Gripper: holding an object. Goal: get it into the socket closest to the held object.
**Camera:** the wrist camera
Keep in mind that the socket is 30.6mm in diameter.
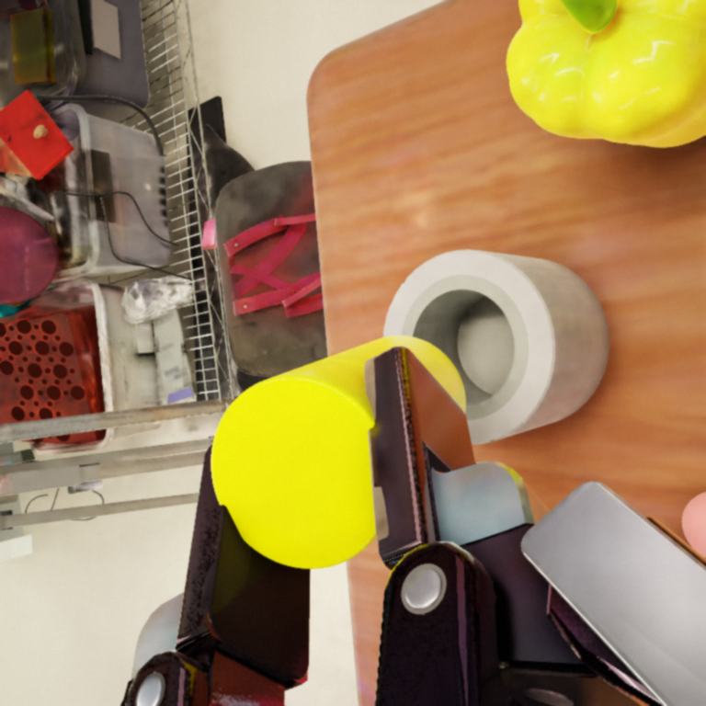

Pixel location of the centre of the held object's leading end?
[401, 400]
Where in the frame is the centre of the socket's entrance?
[460, 347]
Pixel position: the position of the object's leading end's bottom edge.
[411, 464]
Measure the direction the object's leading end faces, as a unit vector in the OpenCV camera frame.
[0.33, -0.12, 0.94]
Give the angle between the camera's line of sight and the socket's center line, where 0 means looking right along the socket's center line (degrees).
29.8 degrees
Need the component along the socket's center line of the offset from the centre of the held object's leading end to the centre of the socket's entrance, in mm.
33 mm
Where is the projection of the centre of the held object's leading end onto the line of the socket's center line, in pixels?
[388, 354]
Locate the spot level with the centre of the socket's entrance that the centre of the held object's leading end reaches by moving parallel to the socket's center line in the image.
[471, 387]
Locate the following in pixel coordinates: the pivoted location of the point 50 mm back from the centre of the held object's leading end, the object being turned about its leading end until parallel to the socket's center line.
[233, 430]
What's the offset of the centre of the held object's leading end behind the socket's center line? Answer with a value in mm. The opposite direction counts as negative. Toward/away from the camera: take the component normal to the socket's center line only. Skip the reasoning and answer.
-2
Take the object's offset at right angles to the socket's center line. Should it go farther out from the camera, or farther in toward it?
Farther out from the camera, 2 mm.
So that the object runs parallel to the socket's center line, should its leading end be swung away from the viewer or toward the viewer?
Toward
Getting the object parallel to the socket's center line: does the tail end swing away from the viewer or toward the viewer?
Away
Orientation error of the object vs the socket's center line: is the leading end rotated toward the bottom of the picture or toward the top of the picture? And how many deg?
Up, 6.7 degrees
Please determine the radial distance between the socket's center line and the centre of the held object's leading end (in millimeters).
11 mm
